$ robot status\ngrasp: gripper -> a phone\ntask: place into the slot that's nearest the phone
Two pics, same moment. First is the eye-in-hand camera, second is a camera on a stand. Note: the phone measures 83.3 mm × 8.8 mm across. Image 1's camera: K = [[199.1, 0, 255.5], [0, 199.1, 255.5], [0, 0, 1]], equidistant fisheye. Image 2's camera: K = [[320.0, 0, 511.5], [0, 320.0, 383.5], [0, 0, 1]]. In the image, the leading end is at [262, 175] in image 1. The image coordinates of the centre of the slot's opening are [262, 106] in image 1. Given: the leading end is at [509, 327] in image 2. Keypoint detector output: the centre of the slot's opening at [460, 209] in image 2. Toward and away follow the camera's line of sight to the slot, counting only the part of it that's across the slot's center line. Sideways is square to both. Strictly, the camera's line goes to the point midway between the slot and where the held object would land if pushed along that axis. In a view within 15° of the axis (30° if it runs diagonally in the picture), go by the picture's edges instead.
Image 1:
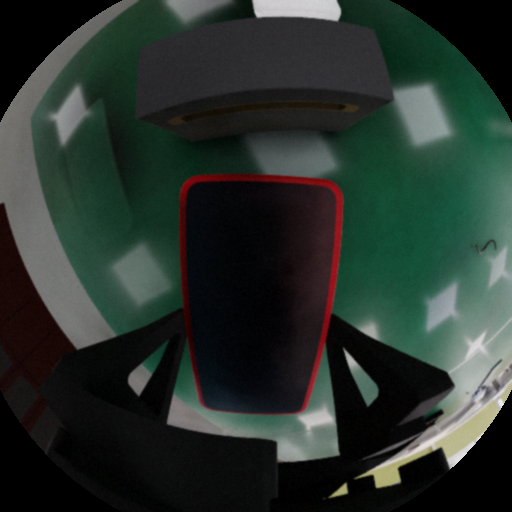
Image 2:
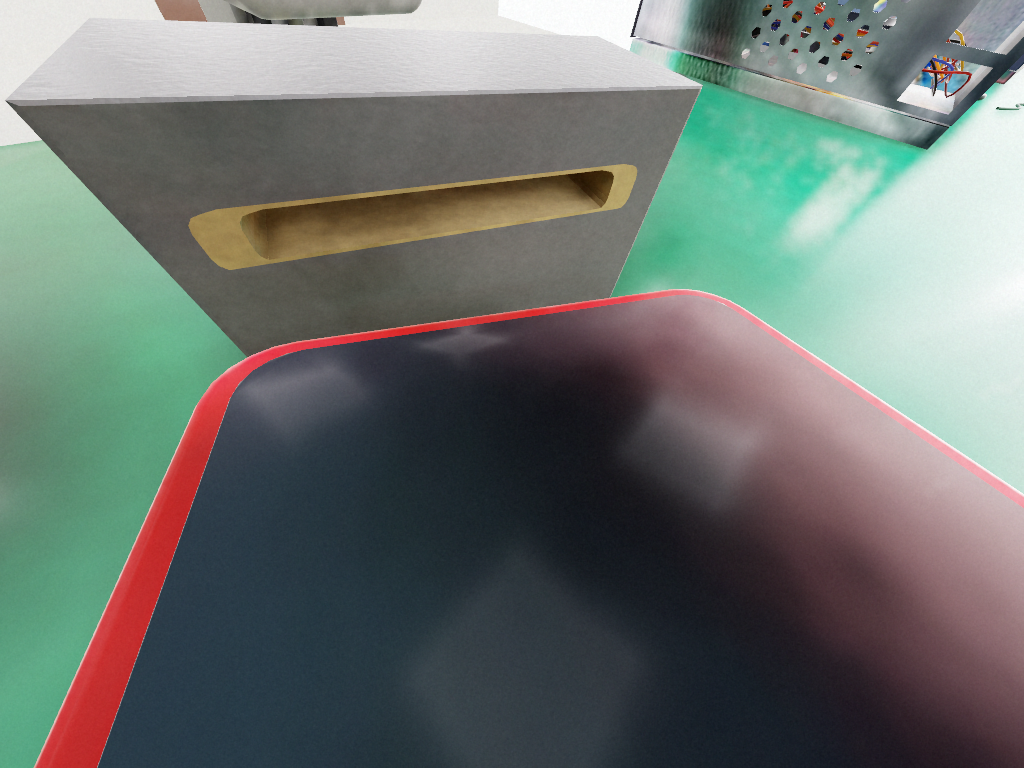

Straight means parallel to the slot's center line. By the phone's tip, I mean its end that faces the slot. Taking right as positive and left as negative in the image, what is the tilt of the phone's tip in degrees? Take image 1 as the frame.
6°

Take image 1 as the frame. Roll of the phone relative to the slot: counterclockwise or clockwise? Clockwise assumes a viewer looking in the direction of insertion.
clockwise

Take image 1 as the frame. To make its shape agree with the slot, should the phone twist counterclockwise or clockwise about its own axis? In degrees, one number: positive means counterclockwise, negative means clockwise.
2

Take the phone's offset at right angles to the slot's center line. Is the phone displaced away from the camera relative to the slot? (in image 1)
Yes

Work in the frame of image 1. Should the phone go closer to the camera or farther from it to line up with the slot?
Closer

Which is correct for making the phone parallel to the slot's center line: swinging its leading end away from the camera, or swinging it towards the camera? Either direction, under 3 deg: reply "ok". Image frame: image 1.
towards

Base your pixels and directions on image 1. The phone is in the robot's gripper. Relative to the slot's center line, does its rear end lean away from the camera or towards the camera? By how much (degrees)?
towards, 11 deg
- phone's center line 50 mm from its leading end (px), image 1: [258, 273]
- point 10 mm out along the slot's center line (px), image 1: [264, 124]
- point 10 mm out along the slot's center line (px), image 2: [475, 233]
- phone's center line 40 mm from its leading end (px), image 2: [646, 571]
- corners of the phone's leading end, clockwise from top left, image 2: [256, 341], [687, 283], [670, 318], [282, 383]
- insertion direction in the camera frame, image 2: [-0.41, -0.78, 0.48]
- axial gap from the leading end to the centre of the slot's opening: 36.2 mm
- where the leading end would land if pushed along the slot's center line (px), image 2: [446, 218]
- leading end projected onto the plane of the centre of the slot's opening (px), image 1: [256, 108]
